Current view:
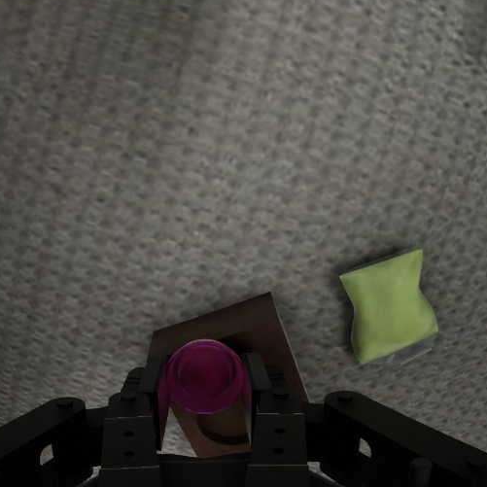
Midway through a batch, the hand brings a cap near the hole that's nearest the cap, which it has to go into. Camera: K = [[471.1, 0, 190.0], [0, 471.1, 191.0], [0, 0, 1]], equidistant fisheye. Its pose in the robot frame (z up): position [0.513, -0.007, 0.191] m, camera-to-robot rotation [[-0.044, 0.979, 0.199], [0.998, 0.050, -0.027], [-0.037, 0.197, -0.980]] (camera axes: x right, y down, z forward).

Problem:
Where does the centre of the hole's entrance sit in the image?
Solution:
[234, 418]
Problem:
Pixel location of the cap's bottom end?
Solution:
[204, 368]
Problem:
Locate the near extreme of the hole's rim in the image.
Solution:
[233, 388]
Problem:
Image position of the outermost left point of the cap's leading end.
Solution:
[171, 369]
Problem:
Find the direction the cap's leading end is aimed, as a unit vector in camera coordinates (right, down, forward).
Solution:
[0.03, -0.04, 1.00]
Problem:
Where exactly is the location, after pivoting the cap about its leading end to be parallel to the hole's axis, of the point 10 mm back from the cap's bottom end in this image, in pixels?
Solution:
[204, 382]
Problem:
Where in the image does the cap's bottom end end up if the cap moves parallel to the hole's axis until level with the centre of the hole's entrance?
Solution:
[205, 359]
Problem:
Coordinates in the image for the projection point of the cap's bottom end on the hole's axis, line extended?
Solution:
[234, 427]
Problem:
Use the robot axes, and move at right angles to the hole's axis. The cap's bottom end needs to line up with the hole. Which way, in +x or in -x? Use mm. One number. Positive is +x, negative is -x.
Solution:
30.2
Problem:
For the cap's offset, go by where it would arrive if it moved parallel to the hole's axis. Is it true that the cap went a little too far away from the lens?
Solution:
No
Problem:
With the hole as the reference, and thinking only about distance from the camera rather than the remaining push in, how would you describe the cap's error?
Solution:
Closer to the camera than the target
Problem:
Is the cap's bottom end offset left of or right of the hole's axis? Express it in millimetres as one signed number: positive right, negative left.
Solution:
-11.3
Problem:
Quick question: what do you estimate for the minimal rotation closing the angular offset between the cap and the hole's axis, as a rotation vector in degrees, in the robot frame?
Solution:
[0, 9, 0]
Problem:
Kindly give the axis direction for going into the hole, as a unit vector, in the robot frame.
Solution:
[0.00, 0.00, -1.00]
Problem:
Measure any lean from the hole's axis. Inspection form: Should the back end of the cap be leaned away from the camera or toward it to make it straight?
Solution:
The back end should be leaned 9° away from the camera.
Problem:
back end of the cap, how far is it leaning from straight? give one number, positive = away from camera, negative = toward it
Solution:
-9°
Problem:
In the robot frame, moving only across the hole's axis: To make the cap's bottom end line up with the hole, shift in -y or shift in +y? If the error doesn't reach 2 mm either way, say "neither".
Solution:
+y
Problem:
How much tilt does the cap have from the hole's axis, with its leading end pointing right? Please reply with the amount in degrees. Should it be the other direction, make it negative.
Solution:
-1
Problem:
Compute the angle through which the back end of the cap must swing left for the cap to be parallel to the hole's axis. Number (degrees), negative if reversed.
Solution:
1
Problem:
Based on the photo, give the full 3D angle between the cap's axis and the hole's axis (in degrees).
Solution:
9°
